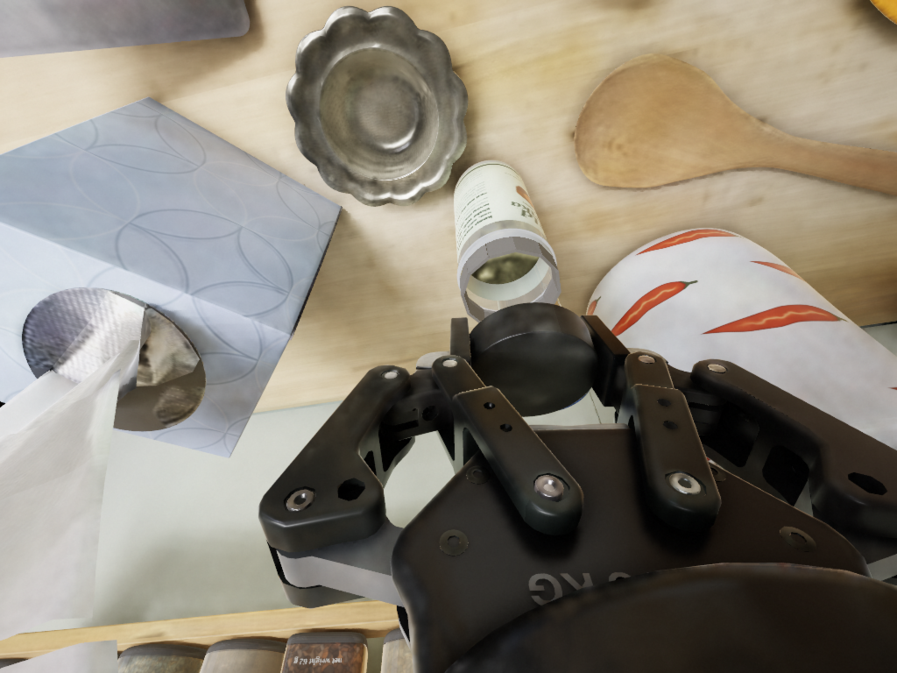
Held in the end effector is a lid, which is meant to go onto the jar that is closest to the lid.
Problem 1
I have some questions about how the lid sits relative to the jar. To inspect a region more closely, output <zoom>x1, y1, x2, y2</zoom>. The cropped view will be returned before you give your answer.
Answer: <zoom>380, 140, 640, 400</zoom>
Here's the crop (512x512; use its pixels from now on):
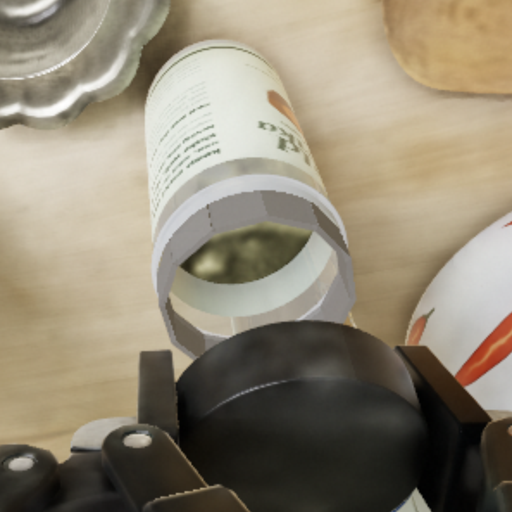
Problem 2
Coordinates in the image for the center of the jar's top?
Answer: (257, 302)
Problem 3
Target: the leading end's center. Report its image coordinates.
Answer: (286, 415)
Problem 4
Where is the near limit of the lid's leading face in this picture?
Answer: (264, 323)
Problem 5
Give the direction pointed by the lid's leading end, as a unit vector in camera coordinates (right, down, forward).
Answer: [-0.01, -0.70, 0.72]
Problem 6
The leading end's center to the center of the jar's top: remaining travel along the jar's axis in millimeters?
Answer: 29.4 mm
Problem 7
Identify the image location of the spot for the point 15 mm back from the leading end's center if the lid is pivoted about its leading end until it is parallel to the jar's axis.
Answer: (299, 470)
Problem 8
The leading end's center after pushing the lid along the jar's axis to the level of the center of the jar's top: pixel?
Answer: (265, 327)
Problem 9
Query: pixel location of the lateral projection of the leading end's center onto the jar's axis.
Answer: (278, 390)
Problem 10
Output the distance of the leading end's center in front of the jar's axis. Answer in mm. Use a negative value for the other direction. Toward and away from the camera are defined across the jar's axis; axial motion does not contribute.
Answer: -7.6
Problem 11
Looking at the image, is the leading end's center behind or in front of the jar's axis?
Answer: behind
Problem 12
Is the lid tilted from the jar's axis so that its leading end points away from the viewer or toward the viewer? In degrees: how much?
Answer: toward, 1.0°
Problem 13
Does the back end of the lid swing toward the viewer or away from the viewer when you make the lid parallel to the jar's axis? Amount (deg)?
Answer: toward, 1.0°
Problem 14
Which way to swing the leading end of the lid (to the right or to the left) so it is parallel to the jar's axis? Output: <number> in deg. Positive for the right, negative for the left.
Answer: -1.2
